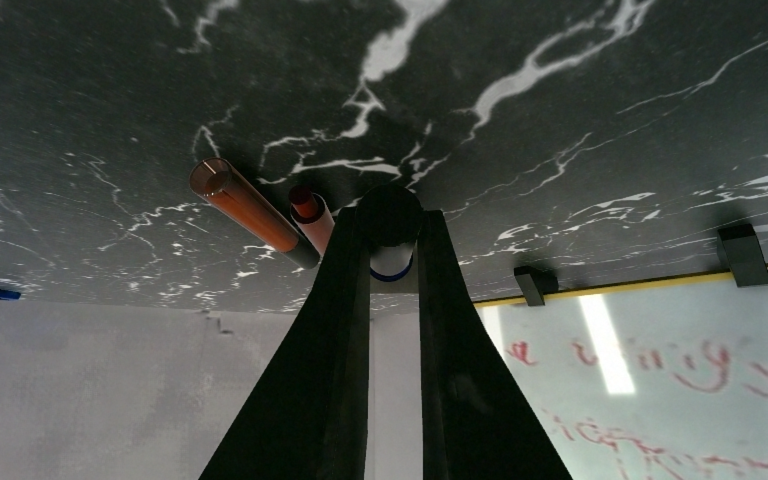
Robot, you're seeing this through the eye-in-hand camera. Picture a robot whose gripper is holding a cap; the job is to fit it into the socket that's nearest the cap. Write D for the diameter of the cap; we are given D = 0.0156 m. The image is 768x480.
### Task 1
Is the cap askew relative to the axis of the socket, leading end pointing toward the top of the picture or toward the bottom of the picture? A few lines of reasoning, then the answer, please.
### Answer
Leading end at [388, 254]
30 mm back along its center line: [389, 227]
If it were straight, that would be at [389, 247]
The difference has a component of 20.3 px toward the top of the picture
At about 3.83 px/mm, that's 20.3 / 3.83 = 5.3 mm
Its rear end leans asin(5.3 / 30) = 10° that way, so its leading end points toward the bottom of the picture
=> Down
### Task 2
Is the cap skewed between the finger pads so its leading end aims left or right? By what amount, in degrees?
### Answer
Left, 2°
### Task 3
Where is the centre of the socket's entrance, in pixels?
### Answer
[388, 256]
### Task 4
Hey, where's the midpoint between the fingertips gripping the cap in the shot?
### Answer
[389, 242]
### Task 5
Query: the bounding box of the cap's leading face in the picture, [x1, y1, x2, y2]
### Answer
[366, 234, 410, 276]
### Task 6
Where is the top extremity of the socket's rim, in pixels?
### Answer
[388, 235]
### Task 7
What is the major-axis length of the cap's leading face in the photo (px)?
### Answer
43 px
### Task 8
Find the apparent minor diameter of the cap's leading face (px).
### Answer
42 px
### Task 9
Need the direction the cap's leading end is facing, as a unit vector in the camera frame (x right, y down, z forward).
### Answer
[0.01, 0.29, 0.96]
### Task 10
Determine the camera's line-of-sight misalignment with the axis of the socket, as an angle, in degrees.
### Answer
3°
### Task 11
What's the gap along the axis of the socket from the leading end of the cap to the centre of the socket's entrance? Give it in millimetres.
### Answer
Hard to tell from nearly end-on: about 12 to 25 mm. A side view would settle it.
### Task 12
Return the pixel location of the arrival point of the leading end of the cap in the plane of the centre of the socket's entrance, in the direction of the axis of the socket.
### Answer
[387, 257]
